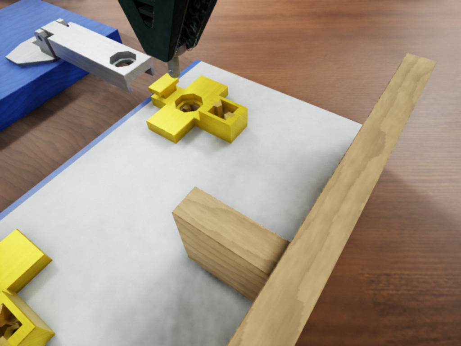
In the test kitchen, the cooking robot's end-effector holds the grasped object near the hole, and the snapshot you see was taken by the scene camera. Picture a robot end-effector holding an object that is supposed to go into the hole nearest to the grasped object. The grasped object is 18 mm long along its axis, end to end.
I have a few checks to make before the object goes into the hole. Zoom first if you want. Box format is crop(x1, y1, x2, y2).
crop(120, 20, 220, 120)
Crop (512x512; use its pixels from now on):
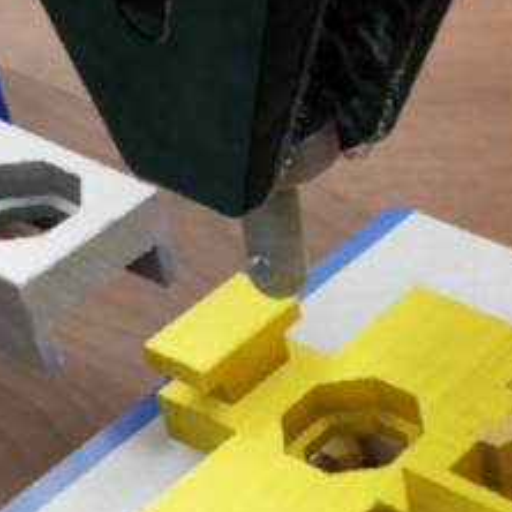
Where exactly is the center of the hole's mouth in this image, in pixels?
(351, 424)
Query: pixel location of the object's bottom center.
(281, 290)
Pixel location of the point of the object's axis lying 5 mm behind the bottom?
(275, 245)
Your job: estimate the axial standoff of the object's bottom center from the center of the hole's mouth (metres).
0.0157
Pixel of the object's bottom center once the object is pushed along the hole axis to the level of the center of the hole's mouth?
(306, 412)
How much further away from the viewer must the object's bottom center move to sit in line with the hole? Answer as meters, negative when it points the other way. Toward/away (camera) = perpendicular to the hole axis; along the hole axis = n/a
-0.0033
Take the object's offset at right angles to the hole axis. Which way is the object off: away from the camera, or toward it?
away
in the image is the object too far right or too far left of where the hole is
too far left
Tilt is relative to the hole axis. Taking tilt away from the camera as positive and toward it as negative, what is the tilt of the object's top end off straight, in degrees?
+4°
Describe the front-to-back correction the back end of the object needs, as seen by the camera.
Leaning toward the camera
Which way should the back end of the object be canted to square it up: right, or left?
It should be canted left.
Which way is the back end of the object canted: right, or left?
It's canted right.
